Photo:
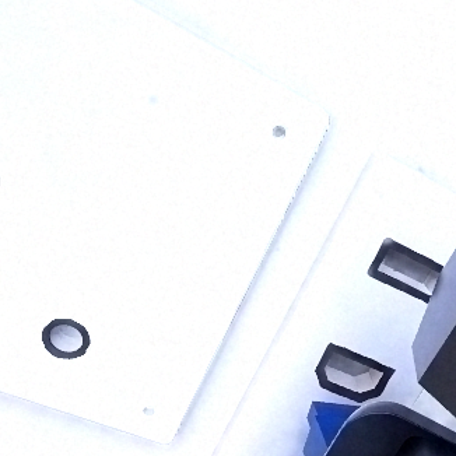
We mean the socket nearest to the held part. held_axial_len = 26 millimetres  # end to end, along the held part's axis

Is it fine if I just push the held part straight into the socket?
Not yet. Swing the held part's tail end 5.6 deg left and 5.4 deg to the near side, pivoting on its leading end. Shift the held part 8 mm right. Then slide it straight in.
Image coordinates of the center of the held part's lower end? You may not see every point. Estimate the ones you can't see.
[335, 415]
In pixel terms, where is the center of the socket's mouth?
[352, 375]
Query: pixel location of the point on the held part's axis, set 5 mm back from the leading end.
[340, 425]
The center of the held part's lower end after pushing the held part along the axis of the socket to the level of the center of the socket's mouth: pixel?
[327, 384]
